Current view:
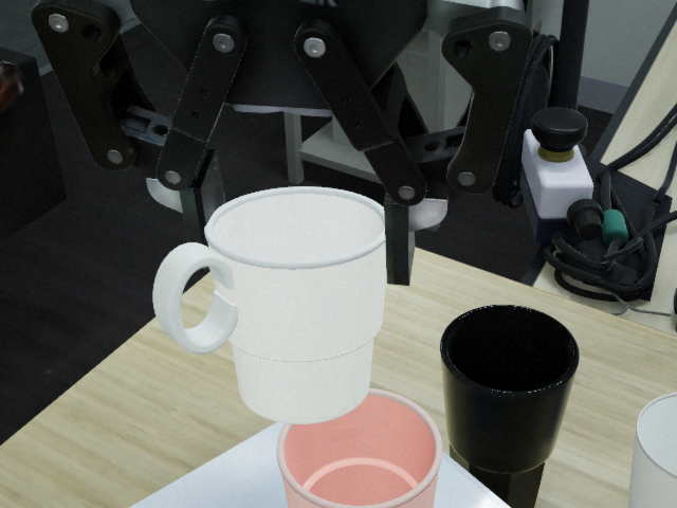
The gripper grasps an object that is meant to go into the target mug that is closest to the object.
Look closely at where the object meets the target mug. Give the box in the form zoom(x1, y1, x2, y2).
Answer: zoom(160, 128, 540, 508)
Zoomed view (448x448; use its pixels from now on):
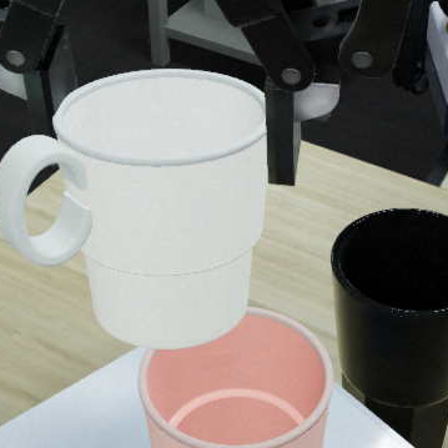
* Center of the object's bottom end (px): [170, 307]
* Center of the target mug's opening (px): [235, 373]
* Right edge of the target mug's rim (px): [325, 368]
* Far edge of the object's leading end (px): [170, 267]
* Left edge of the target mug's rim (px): [145, 377]
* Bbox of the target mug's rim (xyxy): [146, 310, 325, 443]
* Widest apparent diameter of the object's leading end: 152 px
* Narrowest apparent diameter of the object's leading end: 85 px
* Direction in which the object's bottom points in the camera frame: [0.02, 0.90, 0.44]
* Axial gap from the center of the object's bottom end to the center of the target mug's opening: 28 mm
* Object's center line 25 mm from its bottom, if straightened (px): [166, 245]
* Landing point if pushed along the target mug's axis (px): [175, 370]
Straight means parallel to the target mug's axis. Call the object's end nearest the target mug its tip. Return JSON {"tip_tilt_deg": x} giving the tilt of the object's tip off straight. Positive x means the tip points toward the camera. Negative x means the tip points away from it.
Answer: {"tip_tilt_deg": 10}
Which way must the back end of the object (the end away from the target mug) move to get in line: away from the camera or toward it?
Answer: Toward it
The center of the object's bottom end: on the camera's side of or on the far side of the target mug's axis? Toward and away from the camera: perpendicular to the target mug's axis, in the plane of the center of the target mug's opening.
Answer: Far side
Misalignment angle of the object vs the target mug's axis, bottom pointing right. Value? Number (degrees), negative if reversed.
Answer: -1
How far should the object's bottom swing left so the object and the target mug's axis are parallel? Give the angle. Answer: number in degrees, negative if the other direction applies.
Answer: -1
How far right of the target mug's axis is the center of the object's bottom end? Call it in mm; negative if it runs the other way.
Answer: -19
